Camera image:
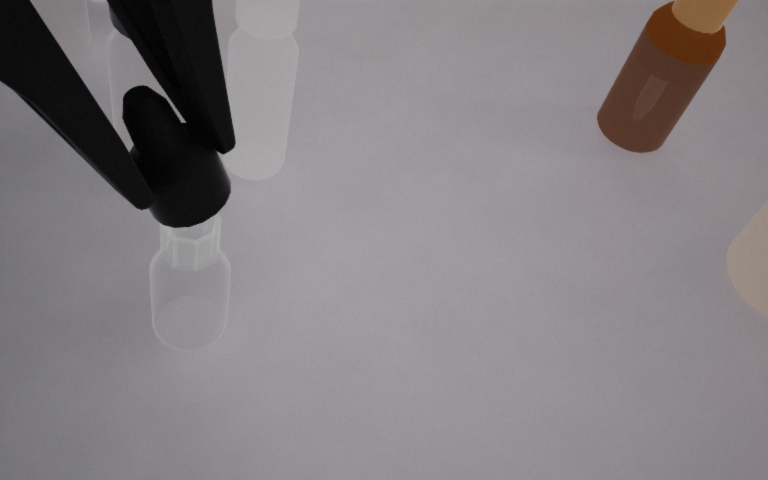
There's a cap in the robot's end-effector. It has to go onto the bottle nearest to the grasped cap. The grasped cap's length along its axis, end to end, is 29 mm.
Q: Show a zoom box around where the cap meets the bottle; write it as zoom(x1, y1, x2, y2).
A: zoom(90, 60, 330, 300)
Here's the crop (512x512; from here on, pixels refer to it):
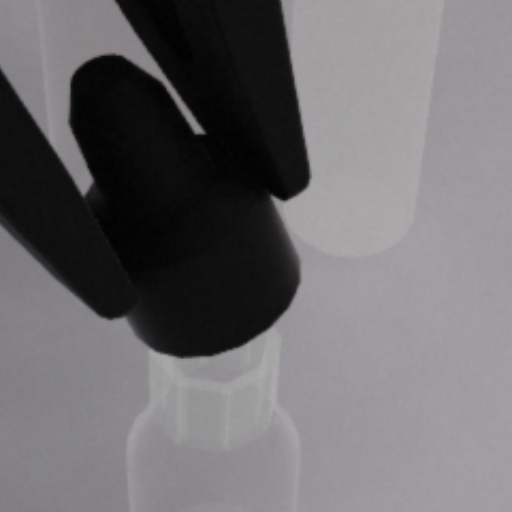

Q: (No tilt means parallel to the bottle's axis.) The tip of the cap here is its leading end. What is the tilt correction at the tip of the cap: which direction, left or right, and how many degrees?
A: Left, 19°

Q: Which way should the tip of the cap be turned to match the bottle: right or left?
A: Left

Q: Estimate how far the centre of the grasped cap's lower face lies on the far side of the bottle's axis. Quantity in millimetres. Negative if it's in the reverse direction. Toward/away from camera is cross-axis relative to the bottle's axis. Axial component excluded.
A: -2.3

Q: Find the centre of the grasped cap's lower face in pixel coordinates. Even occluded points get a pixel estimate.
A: [215, 289]

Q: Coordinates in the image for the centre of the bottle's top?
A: [216, 342]

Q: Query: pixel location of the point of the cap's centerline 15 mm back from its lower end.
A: [161, 185]

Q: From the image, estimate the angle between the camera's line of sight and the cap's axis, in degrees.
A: 47

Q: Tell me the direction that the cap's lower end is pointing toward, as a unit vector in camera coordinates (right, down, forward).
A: [0.15, 0.62, 0.77]

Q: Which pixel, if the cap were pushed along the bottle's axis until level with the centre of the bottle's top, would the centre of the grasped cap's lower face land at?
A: [214, 359]

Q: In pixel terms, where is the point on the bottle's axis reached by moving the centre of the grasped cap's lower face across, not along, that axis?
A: [217, 272]
